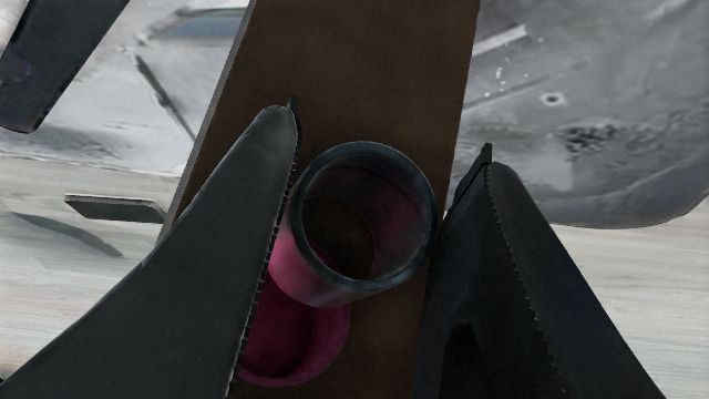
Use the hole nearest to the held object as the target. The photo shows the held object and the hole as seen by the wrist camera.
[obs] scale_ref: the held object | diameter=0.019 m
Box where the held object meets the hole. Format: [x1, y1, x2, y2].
[130, 59, 470, 399]
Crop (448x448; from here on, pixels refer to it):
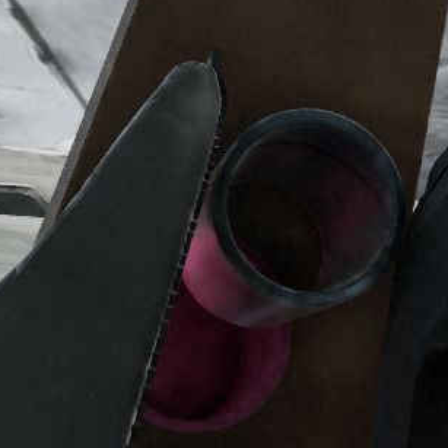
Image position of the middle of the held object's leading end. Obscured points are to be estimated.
(255, 248)
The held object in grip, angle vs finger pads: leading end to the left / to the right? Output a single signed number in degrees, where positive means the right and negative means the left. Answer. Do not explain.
-4
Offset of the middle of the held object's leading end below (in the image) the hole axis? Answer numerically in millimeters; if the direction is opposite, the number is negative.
-8.7
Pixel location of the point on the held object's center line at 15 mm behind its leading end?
(287, 223)
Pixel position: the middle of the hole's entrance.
(194, 323)
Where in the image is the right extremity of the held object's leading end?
(331, 256)
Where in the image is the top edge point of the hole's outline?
(198, 233)
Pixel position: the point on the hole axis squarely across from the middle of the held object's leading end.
(206, 314)
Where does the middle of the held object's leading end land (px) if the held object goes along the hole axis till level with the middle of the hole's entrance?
(242, 259)
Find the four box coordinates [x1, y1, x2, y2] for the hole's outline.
[99, 233, 281, 420]
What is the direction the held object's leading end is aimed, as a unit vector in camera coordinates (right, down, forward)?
[-0.27, 0.24, 0.93]
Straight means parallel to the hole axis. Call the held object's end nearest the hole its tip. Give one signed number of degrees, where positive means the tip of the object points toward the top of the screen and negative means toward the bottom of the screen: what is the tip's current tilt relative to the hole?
8
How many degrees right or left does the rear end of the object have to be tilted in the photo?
8° right.
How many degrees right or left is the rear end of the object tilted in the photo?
8° left.
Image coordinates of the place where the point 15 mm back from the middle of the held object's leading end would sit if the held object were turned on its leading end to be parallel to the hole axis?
(307, 207)
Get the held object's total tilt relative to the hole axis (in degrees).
11
